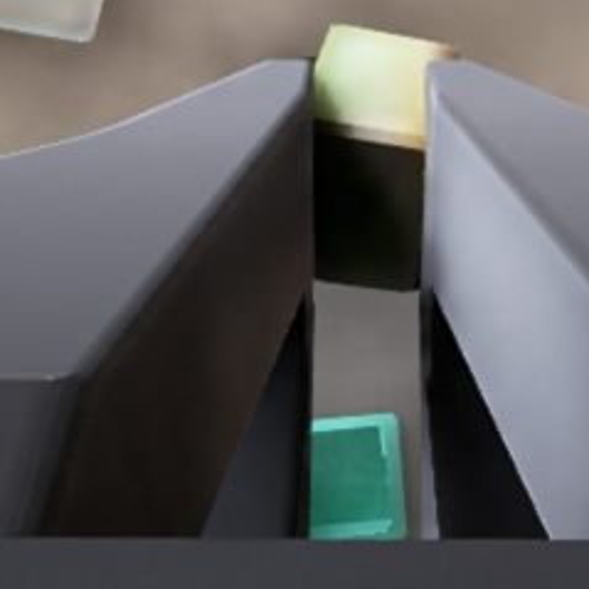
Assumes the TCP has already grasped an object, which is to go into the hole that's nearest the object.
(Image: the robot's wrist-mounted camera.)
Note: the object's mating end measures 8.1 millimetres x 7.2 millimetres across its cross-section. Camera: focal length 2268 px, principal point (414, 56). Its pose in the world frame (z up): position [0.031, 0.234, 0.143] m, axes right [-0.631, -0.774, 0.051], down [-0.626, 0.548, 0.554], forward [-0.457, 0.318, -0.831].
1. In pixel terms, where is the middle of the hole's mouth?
(317, 484)
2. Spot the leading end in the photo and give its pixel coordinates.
(377, 239)
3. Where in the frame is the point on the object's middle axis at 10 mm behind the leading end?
(379, 114)
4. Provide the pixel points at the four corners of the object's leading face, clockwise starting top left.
(337, 178), (446, 195), (420, 303), (306, 284)
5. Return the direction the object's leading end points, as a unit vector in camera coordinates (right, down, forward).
[-0.02, 0.71, 0.70]
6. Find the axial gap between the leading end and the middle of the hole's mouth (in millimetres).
12 mm
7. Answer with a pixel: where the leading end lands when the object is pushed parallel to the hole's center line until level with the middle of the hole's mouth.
(397, 405)
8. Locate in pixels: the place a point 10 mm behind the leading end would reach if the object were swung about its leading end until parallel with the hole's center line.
(359, 93)
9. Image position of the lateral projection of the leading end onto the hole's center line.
(292, 316)
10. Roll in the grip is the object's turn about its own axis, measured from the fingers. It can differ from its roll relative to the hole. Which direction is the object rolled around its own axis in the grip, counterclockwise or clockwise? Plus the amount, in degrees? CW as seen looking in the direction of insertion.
clockwise, 12°
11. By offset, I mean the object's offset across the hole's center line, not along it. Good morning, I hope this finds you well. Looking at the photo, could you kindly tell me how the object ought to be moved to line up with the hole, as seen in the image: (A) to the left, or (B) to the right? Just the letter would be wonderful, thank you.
A
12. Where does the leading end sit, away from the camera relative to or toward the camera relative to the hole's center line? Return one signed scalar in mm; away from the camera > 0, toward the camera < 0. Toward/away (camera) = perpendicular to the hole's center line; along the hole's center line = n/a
6
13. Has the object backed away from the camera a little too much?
Yes
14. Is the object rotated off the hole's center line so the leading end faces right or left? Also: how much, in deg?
left, 5°
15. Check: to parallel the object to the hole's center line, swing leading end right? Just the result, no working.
yes
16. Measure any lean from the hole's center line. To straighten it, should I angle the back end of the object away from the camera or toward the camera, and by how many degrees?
Away from the camera, 11 degrees
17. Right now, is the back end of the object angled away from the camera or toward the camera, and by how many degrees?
Toward the camera, 11 degrees
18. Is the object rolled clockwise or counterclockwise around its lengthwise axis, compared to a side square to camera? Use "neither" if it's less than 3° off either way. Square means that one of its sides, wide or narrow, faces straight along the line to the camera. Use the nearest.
clockwise
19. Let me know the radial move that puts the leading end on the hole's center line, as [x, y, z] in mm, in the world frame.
[2.7, 4.0, 5.9]
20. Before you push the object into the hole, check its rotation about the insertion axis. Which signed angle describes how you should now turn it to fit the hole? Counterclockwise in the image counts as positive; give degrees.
+15°
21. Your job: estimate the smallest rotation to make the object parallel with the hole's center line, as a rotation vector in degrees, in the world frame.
[6, 9, 5]
